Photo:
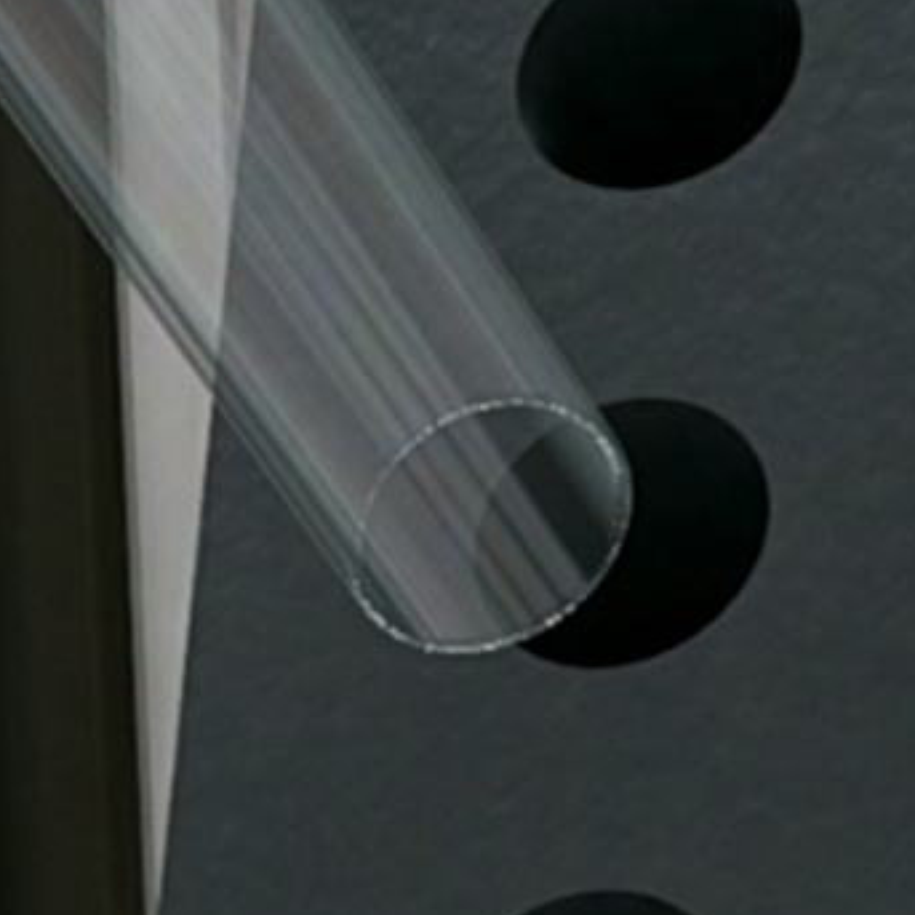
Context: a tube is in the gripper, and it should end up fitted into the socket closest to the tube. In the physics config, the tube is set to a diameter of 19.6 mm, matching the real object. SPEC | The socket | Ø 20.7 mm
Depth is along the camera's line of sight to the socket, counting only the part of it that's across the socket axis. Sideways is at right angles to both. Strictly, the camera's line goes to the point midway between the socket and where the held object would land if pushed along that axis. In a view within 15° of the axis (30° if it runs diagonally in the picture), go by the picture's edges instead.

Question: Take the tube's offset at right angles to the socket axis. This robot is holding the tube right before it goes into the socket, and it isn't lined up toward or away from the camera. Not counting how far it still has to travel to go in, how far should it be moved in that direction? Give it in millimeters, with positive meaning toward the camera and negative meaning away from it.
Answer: -3.3 mm
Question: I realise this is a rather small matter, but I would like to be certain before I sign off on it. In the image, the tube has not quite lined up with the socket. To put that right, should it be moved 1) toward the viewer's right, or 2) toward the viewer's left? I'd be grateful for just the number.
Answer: 1
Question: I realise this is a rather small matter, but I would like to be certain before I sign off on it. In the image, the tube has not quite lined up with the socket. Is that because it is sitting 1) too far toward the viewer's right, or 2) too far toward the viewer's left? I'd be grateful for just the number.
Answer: 2
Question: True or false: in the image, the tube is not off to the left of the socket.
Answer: False
